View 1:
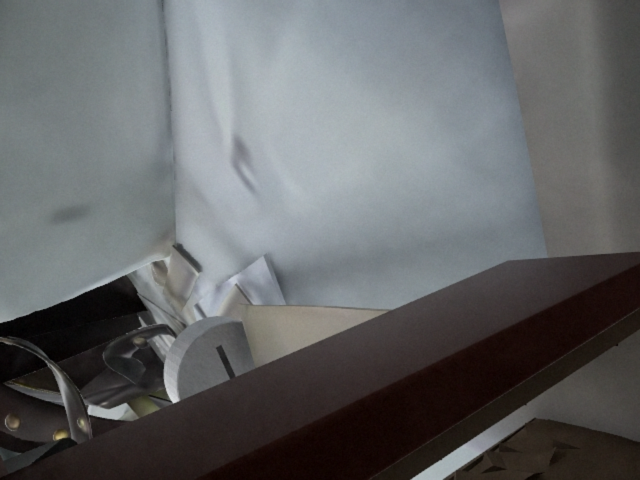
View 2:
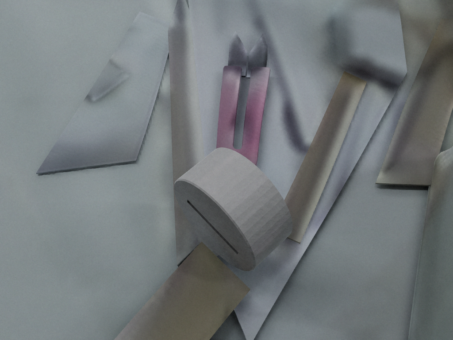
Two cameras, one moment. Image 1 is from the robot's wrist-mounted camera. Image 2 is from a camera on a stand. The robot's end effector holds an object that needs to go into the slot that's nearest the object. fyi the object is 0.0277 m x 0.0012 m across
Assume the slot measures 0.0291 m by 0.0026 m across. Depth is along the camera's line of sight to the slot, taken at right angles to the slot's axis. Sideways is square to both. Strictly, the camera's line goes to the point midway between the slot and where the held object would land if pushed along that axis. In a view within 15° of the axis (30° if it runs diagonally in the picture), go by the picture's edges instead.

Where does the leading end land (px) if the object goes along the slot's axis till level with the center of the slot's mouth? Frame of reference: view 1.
[244, 334]

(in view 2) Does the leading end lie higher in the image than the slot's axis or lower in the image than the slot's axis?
Lower

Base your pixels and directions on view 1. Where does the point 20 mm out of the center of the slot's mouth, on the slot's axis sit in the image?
[251, 387]

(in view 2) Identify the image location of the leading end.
[226, 264]

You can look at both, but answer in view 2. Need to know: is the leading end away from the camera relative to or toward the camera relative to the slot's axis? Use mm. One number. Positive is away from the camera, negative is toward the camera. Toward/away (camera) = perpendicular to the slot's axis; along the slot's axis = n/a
10

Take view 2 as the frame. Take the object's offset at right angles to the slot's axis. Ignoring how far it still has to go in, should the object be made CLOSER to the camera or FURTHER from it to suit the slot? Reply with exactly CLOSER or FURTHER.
CLOSER

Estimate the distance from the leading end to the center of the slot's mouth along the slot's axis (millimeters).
3 mm

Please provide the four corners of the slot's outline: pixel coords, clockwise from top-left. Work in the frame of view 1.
[215, 347], [221, 344], [248, 404], [243, 408]

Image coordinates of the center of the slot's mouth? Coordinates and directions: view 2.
[212, 226]

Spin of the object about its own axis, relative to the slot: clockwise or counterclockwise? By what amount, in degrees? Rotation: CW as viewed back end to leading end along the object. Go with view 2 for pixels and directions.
Clockwise, 9°

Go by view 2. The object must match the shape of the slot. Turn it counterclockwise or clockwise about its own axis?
Counterclockwise

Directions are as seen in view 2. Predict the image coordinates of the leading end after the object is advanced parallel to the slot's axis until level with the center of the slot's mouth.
[231, 259]

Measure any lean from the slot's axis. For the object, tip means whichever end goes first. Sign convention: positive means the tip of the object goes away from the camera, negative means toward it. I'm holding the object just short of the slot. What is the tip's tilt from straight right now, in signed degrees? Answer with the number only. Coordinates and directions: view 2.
6

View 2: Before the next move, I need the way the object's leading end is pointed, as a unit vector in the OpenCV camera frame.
[0.60, -0.64, 0.48]

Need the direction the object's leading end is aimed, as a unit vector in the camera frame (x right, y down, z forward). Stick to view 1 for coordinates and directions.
[-0.40, 0.12, 0.91]

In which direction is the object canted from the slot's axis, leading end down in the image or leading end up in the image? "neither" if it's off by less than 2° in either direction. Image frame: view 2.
Up

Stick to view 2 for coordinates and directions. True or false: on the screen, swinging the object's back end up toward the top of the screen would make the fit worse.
False

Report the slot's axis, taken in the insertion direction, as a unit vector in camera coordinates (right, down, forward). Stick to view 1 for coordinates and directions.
[-0.52, 0.03, 0.86]

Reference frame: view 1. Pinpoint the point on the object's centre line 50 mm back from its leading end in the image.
[287, 343]

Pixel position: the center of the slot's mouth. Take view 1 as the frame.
[232, 376]

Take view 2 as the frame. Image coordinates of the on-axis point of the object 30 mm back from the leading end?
[178, 323]

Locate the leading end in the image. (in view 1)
[247, 335]
